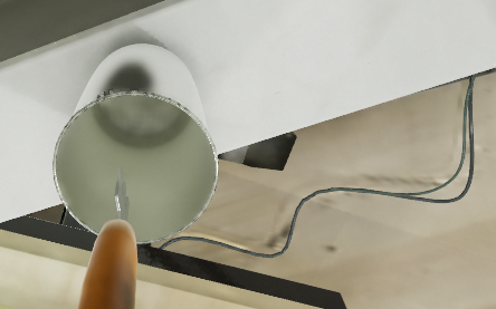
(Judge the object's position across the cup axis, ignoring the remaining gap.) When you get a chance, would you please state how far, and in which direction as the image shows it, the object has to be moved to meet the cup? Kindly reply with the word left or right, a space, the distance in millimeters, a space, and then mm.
right 3.5 mm

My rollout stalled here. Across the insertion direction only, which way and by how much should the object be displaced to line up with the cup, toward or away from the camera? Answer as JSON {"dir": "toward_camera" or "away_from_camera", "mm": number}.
{"dir": "away_from_camera", "mm": 5.0}

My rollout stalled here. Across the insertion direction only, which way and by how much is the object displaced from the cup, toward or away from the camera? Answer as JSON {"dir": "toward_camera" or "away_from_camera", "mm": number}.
{"dir": "toward_camera", "mm": 5.0}
